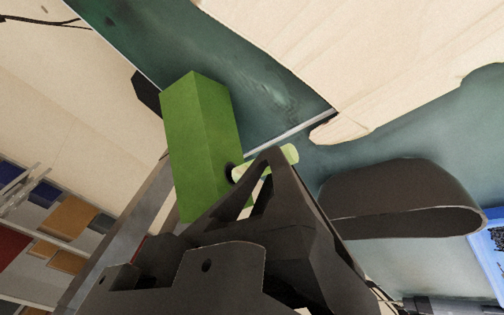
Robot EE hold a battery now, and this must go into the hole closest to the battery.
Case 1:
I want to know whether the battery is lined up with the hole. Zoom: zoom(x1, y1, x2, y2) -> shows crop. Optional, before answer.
zoom(170, 120, 270, 220)
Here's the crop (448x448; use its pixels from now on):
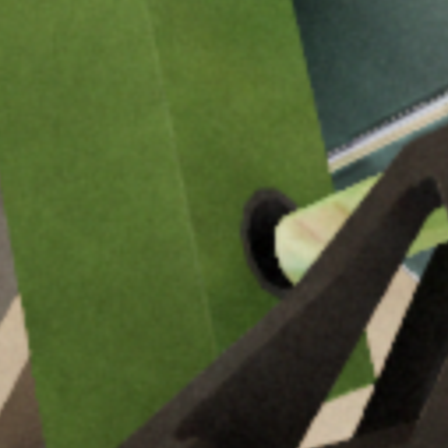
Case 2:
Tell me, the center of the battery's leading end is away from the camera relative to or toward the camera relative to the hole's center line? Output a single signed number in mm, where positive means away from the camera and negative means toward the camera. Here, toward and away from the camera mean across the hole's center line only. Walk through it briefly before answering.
Leading end at [297, 255], hole at [279, 243]
Gap along the axis ≈ 7.3 mm
Pushed straight in, it lands at [264, 264]
Its miss has a component of 19.4 px toward the camera
Scale that way ≈ 3.43 px/mm
Offset = 19.4 / 3.43 = 5.7 mm
=> -5.7
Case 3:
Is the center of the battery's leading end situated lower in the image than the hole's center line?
Yes
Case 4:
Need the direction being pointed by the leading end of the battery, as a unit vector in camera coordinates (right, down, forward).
[-0.80, 0.37, 0.48]
